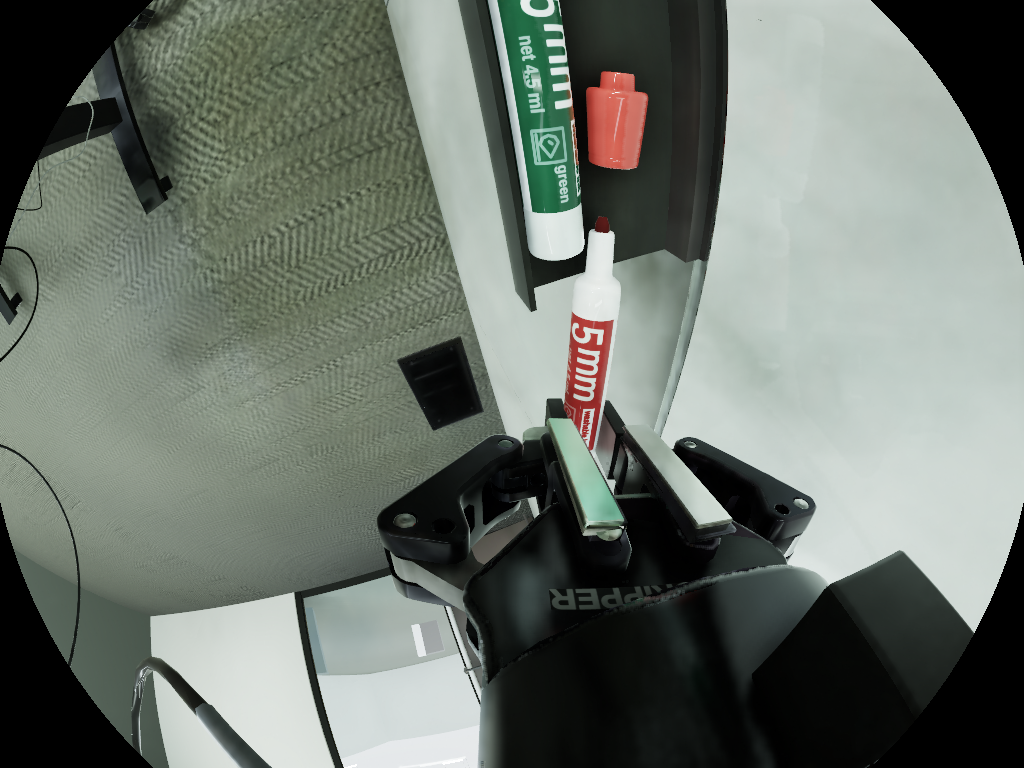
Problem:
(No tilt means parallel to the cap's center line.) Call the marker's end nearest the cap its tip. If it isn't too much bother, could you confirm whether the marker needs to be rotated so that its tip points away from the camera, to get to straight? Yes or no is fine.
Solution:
No
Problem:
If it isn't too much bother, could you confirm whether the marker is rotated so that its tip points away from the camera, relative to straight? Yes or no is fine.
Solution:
Yes
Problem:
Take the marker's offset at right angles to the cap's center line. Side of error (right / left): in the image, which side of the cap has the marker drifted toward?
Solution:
Left
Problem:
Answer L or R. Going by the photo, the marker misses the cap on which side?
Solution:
L
